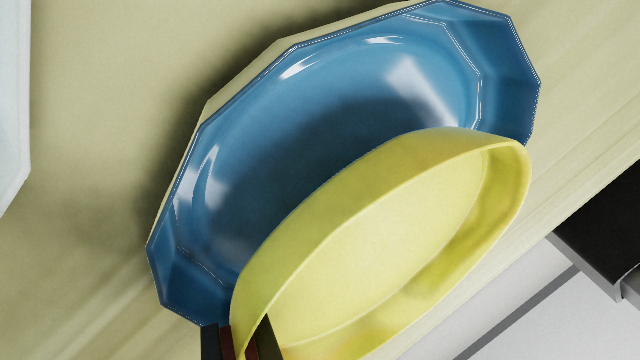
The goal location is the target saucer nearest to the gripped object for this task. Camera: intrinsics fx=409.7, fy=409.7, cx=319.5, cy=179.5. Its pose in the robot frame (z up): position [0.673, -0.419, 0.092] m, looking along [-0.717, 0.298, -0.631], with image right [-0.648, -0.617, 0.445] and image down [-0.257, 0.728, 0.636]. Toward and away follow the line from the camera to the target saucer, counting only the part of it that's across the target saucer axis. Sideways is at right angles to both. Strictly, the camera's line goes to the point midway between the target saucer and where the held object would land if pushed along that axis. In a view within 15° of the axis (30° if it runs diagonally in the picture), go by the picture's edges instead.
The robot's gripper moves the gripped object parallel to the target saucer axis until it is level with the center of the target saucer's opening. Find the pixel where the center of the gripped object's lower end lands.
[357, 233]

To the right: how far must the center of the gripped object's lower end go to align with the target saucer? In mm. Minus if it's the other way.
7.6

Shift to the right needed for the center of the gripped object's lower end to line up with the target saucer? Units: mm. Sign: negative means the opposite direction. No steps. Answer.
7.6

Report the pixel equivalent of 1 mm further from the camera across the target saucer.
1.6

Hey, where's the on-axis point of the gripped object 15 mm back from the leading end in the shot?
[396, 282]

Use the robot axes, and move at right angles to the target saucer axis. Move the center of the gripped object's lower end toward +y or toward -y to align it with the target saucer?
-y

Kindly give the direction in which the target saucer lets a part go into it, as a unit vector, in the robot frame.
[0.00, 0.00, -1.00]

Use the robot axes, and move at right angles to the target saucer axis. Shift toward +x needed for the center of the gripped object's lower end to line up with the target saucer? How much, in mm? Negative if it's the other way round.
2.7

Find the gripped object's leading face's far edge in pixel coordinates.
[396, 283]

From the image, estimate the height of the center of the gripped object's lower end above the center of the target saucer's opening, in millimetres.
6.8 mm

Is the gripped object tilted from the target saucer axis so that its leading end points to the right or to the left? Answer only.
left

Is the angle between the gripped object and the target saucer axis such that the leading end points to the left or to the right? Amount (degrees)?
left, 3.5 degrees

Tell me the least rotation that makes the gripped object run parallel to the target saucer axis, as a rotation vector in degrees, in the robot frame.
[-2, 6, 0]

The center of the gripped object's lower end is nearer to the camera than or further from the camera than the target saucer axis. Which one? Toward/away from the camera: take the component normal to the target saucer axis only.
further

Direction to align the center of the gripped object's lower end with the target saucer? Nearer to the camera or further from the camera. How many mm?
nearer, 5.8 mm

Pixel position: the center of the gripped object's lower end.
[368, 247]

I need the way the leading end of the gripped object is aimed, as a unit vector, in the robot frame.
[0.10, 0.03, -0.99]

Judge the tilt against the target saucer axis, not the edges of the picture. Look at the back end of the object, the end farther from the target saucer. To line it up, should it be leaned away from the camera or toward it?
Toward it

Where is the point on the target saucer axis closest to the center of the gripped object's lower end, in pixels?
[381, 227]

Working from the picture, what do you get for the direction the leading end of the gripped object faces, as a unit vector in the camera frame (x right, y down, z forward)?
[-0.52, -0.64, 0.57]

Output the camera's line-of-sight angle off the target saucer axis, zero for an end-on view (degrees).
58.8 degrees
